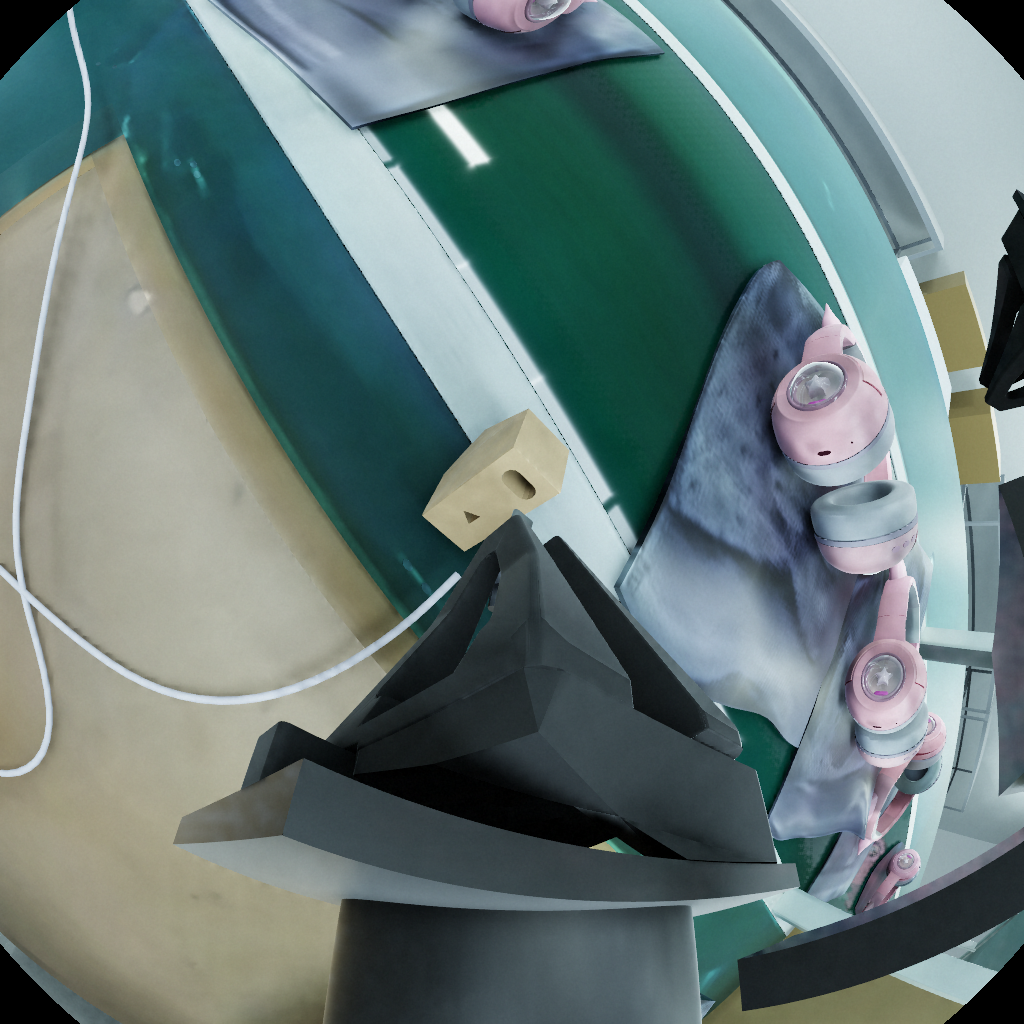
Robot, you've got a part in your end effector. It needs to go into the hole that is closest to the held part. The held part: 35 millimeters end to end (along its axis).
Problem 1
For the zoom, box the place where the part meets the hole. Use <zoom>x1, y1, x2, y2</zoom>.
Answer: <zoom>470, 440, 570, 540</zoom>
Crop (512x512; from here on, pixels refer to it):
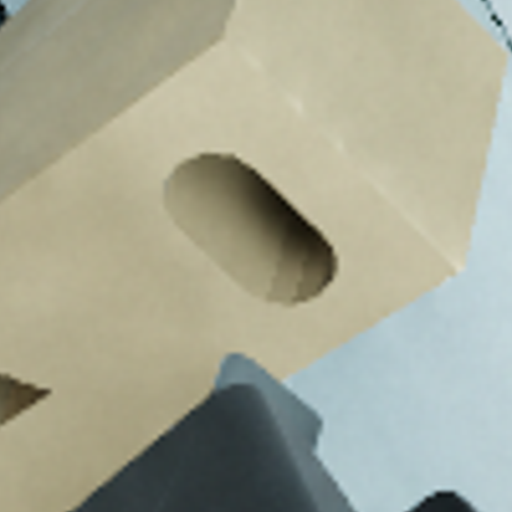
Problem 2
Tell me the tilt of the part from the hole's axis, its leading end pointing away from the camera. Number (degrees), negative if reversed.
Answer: -8.5
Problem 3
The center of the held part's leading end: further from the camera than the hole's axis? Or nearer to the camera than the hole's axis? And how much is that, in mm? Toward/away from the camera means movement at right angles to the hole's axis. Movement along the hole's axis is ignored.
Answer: 3.7 mm further
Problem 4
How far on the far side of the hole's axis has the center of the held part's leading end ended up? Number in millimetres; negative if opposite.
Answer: +3.7
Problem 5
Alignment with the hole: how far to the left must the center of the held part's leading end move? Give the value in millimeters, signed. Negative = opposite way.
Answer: +4.5
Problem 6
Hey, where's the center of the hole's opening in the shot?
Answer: (249,230)
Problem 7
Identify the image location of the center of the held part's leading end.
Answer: (272,393)
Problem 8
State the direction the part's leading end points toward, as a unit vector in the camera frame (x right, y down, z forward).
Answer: [0.24, -0.73, 0.64]
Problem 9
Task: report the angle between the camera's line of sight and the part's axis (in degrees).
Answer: 50.6
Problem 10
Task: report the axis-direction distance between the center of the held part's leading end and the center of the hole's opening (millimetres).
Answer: 10.1
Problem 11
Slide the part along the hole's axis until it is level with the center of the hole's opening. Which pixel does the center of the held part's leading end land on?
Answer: (302,293)
